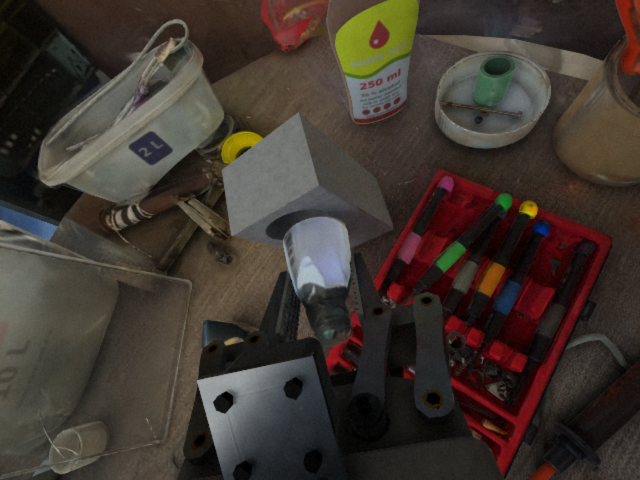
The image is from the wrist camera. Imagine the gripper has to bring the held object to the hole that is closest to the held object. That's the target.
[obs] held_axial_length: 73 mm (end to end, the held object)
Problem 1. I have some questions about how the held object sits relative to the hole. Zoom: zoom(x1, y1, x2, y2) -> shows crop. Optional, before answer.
zoom(200, 130, 430, 360)
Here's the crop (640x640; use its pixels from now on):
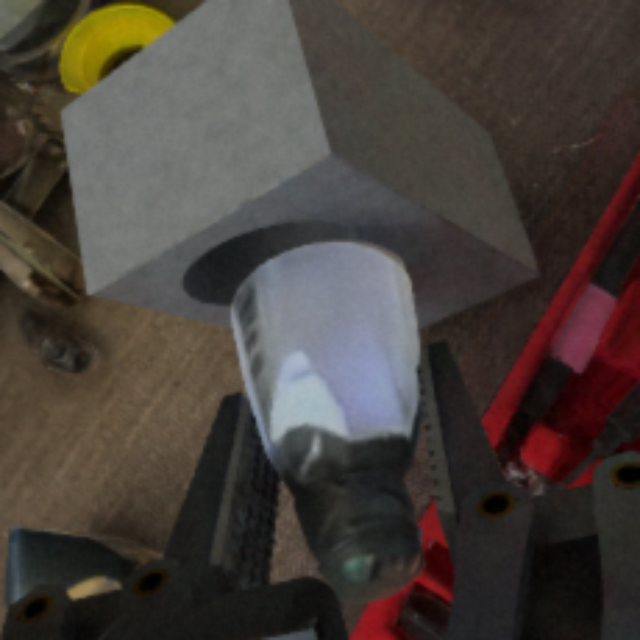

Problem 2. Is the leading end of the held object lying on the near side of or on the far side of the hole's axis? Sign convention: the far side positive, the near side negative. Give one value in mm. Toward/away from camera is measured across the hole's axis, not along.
0

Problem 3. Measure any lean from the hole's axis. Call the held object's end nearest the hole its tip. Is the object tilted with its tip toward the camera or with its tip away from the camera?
It's tilted 7.9° with its tip away from the camera.

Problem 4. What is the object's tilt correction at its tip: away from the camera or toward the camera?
The tip needs 7.9° toward the camera.

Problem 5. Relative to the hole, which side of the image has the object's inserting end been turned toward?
Right

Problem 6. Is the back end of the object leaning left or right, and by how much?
Left, 2.7°

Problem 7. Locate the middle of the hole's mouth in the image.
x=271, y=266

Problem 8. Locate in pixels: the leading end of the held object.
x=317, y=285

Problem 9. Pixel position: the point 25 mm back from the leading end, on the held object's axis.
x=336, y=379

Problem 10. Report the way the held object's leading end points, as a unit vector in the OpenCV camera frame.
[-0.18, -0.86, 0.48]

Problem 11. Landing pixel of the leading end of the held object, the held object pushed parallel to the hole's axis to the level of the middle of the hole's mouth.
x=310, y=256
